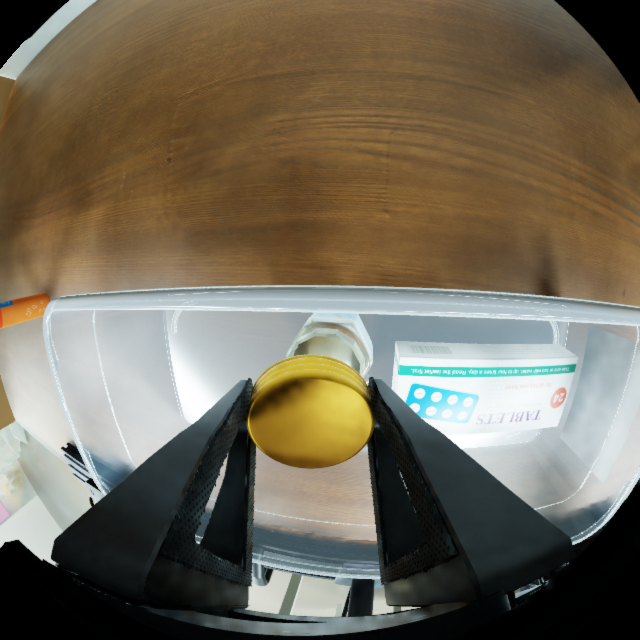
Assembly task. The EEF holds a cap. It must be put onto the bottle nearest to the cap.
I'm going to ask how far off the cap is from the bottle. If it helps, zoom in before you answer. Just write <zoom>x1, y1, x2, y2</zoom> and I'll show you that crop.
<zoom>220, 290, 420, 490</zoom>
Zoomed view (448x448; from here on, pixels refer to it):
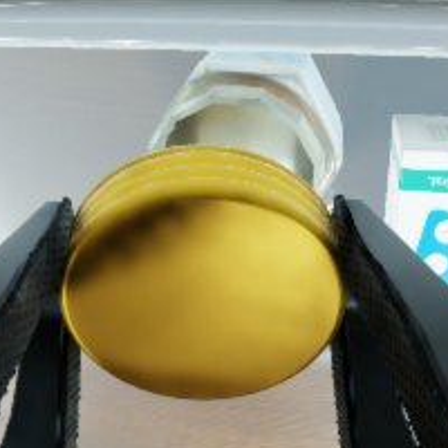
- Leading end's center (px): (203, 262)
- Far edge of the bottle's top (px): (205, 250)
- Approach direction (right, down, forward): [0.16, -0.22, 0.96]
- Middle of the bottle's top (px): (233, 180)
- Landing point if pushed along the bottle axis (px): (235, 179)
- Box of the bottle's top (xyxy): [148, 95, 321, 256]
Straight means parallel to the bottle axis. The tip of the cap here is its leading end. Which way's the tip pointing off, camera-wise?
Toward the camera.
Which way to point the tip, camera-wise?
Away from the camera.
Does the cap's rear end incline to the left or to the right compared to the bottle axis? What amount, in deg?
Right, 13°
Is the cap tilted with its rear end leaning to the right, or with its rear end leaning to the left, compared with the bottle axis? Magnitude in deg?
Right, 13°
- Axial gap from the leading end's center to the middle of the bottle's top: 33 mm
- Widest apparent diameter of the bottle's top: 175 px
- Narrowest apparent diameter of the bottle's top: 158 px
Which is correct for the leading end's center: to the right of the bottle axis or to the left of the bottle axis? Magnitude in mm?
0 mm
